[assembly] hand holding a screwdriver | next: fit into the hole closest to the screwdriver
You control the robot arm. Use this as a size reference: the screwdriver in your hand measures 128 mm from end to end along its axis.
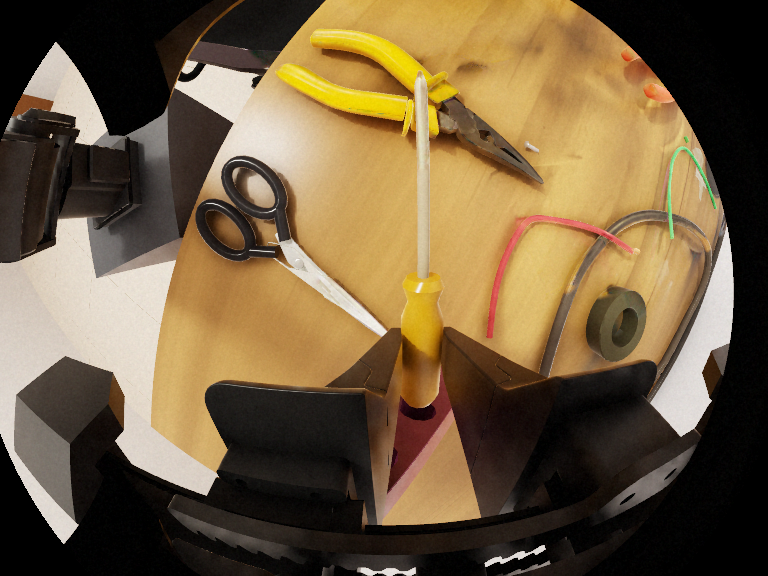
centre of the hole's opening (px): (417, 408)
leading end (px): (418, 400)
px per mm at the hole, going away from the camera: 1.1
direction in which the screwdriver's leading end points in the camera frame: [0.03, 0.93, 0.37]
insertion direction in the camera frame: [-0.17, 0.96, 0.20]

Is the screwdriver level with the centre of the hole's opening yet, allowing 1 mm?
no
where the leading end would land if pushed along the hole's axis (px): (413, 417)

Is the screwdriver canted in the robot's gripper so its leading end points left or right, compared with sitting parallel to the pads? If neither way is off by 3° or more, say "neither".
neither

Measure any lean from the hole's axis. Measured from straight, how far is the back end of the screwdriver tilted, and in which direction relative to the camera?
13°, toward the camera

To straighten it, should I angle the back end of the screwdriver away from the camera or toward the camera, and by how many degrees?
Away from the camera, 13 degrees

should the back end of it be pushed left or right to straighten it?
right

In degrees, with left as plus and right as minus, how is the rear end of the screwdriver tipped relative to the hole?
+9°

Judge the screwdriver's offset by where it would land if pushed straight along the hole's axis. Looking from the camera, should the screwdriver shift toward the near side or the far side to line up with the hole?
Far side

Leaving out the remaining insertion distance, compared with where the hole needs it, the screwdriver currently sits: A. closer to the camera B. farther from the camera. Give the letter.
A
